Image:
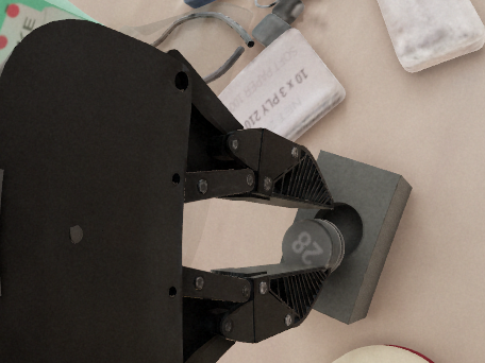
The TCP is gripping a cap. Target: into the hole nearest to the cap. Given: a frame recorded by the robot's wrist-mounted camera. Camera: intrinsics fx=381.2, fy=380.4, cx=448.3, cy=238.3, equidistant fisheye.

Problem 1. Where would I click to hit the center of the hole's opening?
(336, 230)

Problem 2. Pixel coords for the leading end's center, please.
(319, 247)

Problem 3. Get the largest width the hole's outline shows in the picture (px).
57 px

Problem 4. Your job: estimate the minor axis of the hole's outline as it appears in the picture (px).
52 px

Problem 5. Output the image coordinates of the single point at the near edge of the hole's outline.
(362, 235)

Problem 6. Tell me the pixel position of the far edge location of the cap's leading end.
(294, 242)

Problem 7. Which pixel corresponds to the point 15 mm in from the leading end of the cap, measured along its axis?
(307, 247)

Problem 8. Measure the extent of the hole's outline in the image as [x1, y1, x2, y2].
[310, 202, 363, 258]

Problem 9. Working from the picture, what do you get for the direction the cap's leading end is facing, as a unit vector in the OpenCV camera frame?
[0.07, 0.00, 1.00]

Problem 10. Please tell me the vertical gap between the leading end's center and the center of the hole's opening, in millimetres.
9.9 mm

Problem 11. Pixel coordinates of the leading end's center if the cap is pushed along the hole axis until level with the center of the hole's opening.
(326, 248)

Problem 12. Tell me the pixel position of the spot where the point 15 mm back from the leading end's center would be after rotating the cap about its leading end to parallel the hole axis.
(306, 245)

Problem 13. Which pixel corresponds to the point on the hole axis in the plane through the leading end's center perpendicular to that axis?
(329, 228)

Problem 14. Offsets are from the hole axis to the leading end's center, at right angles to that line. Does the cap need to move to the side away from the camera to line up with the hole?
No

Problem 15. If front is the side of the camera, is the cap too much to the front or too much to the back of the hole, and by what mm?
Too much to the back, 4.1 mm.

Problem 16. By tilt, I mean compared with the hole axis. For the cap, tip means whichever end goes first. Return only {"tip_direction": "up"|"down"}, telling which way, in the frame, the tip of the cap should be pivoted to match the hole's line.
{"tip_direction": "down"}

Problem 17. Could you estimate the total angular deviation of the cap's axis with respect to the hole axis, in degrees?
4 degrees
